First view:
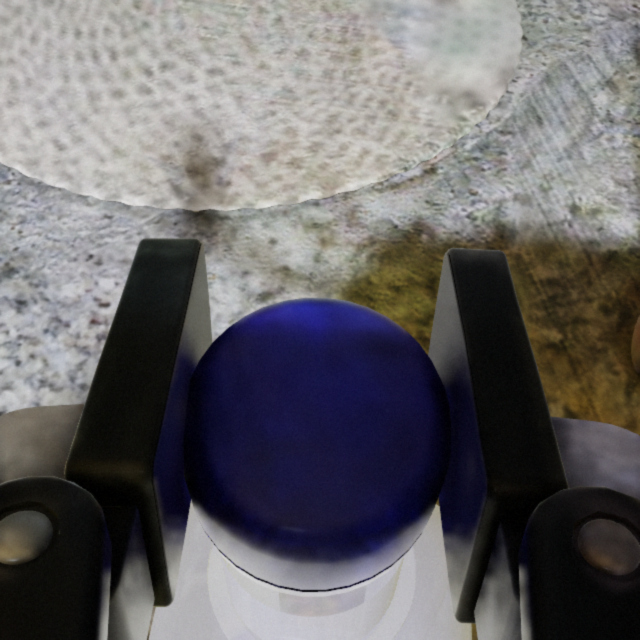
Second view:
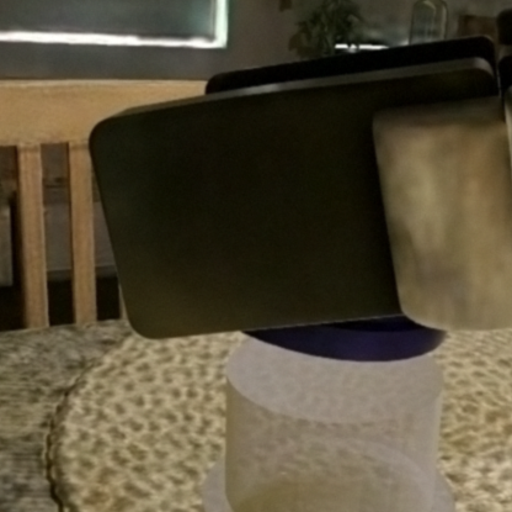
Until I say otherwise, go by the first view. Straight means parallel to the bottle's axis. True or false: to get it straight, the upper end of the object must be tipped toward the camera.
False

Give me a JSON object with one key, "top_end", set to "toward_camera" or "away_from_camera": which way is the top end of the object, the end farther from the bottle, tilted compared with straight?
{"top_end": "toward_camera"}

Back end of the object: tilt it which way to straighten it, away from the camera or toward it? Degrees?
Away from the camera, 8°

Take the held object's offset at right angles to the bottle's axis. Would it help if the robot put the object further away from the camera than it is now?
No
